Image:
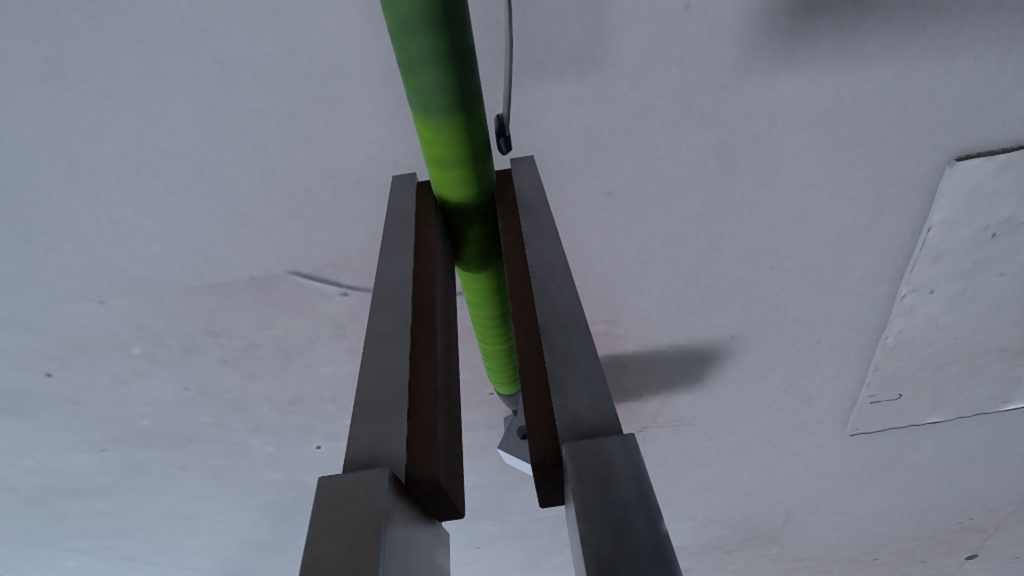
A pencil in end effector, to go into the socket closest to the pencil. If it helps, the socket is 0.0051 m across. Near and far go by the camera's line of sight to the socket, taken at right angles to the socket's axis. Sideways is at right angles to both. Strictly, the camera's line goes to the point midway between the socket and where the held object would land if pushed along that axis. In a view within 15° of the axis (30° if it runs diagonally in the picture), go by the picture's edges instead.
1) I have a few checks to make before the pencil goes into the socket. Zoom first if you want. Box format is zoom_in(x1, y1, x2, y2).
zoom_in(470, 340, 590, 460)
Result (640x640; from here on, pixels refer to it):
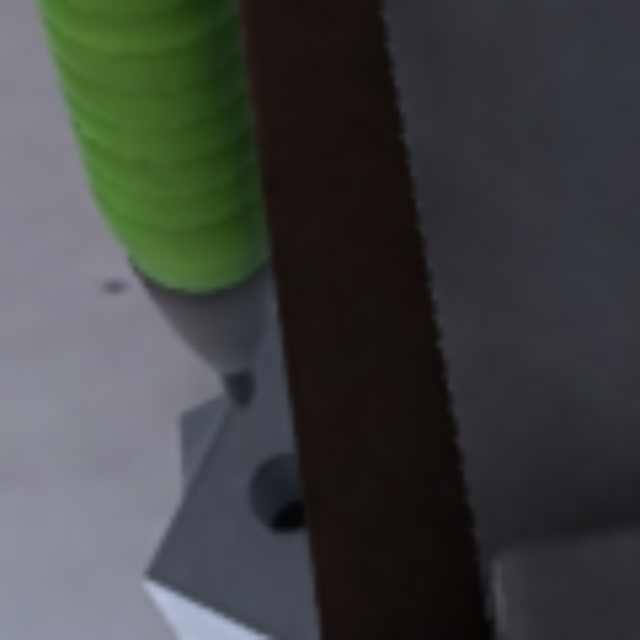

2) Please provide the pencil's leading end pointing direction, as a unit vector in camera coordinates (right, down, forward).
[0.09, 0.62, 0.78]

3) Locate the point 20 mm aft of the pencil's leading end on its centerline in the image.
x=209, y=242

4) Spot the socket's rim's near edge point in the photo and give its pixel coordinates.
x=302, y=528

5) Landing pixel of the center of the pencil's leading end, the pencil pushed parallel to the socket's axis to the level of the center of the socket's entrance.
x=297, y=530

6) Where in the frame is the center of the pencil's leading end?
x=243, y=408

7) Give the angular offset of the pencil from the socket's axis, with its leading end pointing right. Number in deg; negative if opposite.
-5.0

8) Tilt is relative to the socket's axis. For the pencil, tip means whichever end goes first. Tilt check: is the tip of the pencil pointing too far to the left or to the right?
left

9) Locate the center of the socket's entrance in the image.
x=286, y=492

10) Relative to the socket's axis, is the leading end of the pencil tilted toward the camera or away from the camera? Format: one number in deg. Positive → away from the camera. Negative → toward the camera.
-4.3

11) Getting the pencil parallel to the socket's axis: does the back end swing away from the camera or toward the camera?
toward

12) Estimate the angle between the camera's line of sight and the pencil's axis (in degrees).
23.8°

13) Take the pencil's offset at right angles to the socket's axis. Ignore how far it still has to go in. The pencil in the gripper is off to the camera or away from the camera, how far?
To the camera, 2.5 mm.

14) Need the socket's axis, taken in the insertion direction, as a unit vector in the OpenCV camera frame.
[0.14, 0.53, 0.83]

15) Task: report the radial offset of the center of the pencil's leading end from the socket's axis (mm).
2.5 mm
